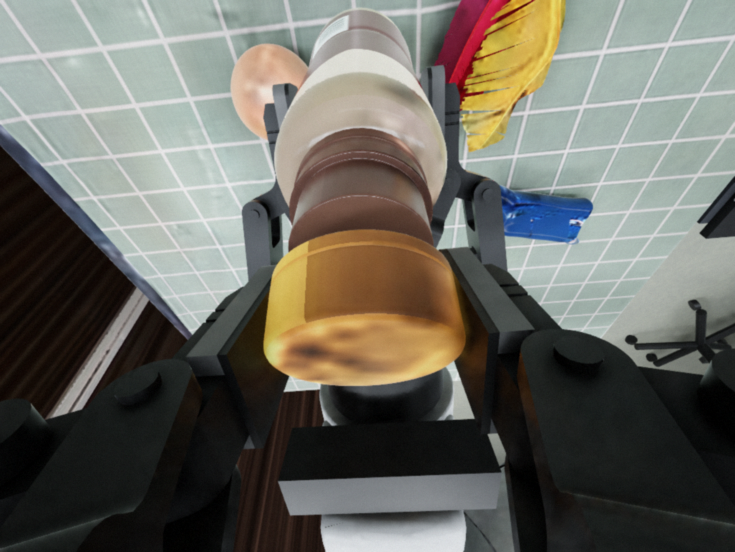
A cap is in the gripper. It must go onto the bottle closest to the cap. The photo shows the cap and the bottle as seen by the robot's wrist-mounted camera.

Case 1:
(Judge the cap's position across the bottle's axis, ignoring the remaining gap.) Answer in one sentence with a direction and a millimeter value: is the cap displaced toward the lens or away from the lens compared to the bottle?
It is displaced 2.2 mm away from the lens.
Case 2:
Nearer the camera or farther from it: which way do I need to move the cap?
Nearer the camera.
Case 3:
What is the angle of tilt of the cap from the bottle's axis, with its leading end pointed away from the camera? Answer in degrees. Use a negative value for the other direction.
-9
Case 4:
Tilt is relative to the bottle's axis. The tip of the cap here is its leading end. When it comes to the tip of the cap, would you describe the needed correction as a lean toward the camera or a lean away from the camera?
Away
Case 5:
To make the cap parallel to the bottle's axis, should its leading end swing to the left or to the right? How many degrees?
1° right
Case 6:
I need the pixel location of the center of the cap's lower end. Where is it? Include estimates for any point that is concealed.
(362, 289)
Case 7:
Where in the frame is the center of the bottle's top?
(361, 258)
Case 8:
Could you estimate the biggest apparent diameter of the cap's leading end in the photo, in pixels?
180
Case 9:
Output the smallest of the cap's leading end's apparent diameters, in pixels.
98
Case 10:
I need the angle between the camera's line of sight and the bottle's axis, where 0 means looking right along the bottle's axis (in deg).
43
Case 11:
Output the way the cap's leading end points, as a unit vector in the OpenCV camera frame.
[-0.05, -0.82, 0.56]
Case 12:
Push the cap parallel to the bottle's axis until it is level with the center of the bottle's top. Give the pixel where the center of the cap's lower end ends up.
(362, 264)
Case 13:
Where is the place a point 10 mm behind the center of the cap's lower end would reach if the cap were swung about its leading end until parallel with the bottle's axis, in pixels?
(363, 326)
